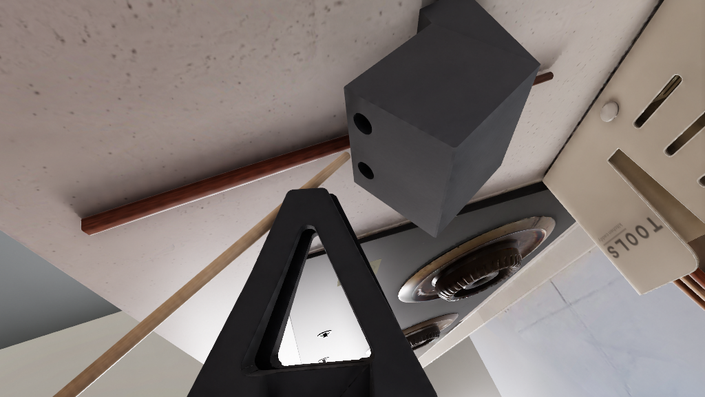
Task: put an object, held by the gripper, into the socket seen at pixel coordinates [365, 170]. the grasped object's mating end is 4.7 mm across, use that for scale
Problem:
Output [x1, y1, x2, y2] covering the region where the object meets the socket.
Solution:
[280, 70, 400, 190]
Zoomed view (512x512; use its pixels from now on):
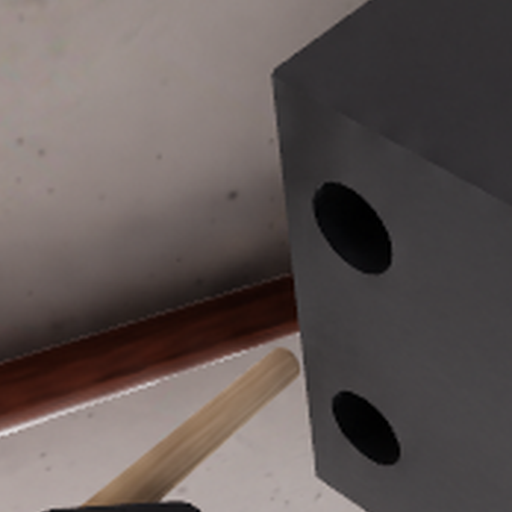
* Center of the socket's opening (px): (365, 428)
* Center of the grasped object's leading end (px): (291, 358)
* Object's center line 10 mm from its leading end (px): (211, 426)
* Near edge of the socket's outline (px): (383, 415)
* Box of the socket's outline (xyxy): [331, 390, 400, 465]
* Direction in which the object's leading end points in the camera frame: [0.72, -0.65, 0.25]
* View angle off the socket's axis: 63°
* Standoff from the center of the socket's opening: 5 mm
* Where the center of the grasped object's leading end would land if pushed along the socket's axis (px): (325, 329)
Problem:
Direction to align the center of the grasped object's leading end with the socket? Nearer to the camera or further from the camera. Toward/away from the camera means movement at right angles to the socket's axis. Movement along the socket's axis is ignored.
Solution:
Further
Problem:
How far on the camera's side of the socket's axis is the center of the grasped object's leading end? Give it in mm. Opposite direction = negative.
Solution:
+7
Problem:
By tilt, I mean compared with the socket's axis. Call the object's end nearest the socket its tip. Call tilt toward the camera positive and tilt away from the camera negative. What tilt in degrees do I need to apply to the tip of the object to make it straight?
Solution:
-8°
